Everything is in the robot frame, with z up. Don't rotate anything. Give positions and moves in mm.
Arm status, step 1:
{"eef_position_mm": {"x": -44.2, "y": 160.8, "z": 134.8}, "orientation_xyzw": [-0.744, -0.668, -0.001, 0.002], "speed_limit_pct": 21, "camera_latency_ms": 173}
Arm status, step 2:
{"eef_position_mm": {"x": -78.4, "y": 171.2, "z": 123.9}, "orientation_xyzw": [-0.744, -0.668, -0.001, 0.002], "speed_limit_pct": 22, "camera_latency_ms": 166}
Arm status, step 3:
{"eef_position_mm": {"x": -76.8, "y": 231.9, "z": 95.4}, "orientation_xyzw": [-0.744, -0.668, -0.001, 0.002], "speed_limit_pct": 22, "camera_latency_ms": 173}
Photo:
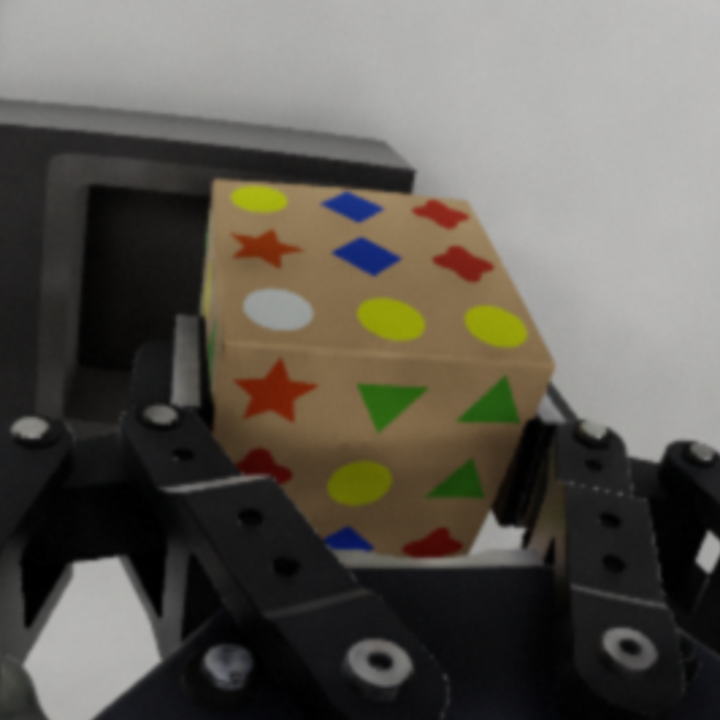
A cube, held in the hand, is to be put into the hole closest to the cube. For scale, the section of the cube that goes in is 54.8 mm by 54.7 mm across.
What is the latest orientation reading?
[-0.744, -0.668, -0.001, 0.002]

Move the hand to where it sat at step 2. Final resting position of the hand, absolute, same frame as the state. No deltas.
{"x": -78.4, "y": 171.2, "z": 123.9}
